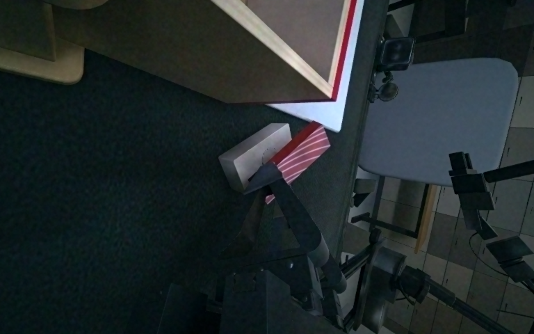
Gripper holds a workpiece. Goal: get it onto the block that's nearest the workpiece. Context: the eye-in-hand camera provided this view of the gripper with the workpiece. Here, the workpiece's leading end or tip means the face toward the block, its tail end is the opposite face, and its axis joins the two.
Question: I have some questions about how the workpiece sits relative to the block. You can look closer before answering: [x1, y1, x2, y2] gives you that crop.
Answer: [210, 100, 340, 230]
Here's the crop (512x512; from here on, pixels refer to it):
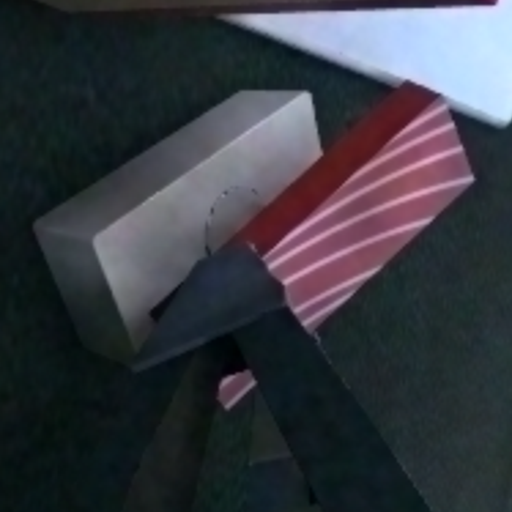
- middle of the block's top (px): [235, 226]
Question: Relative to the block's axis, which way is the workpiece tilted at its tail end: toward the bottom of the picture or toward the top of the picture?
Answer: down
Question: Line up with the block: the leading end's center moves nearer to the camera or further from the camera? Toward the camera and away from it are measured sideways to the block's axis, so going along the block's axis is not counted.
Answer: nearer
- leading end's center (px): [306, 231]
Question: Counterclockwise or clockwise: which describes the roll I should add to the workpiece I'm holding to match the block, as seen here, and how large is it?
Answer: Clockwise, 18°.
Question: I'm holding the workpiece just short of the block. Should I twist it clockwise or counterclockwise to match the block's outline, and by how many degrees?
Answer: Clockwise, 18 degrees.
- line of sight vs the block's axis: 47 deg
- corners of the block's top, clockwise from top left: [89, 231], [312, 88], [341, 223], [148, 383]
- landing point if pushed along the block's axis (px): [246, 220]
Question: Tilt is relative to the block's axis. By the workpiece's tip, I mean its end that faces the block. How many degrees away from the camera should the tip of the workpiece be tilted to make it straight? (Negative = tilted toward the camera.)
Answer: -9°
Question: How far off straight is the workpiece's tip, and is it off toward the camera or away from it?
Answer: 9°, away from the camera
